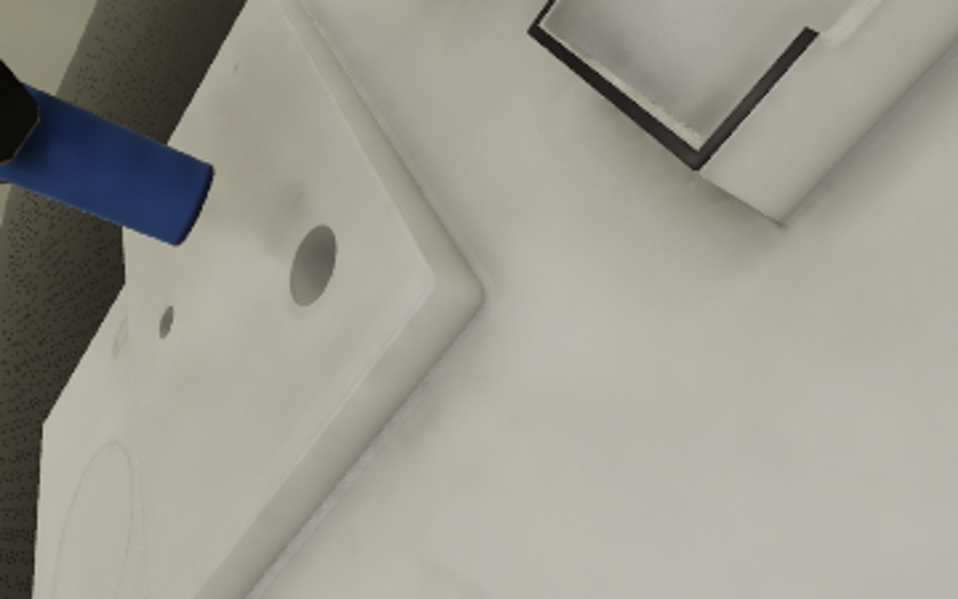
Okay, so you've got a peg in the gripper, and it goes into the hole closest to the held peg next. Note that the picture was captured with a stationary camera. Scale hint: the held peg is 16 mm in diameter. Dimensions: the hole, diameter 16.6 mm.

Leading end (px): [196, 206]
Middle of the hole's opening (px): [311, 265]
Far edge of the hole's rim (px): [293, 258]
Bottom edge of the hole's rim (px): [298, 305]
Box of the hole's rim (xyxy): [289, 225, 335, 305]
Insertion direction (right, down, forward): [0.77, 0.31, 0.56]
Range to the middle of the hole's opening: 14.6 cm
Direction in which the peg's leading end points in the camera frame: [0.85, 0.39, 0.36]
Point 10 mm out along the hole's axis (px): [268, 252]
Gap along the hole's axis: 27.2 mm
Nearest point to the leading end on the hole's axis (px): [186, 227]
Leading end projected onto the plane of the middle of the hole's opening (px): [321, 246]

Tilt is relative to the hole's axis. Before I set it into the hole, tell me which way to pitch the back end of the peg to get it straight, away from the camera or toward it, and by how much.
Toward the camera by 12°

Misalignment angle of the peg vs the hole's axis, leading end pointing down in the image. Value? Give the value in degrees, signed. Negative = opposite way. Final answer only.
5

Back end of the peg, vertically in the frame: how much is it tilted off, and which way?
5°, up

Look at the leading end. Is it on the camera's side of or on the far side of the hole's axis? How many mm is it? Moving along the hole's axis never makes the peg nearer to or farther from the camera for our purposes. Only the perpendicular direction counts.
Camera's side, 1.5 mm
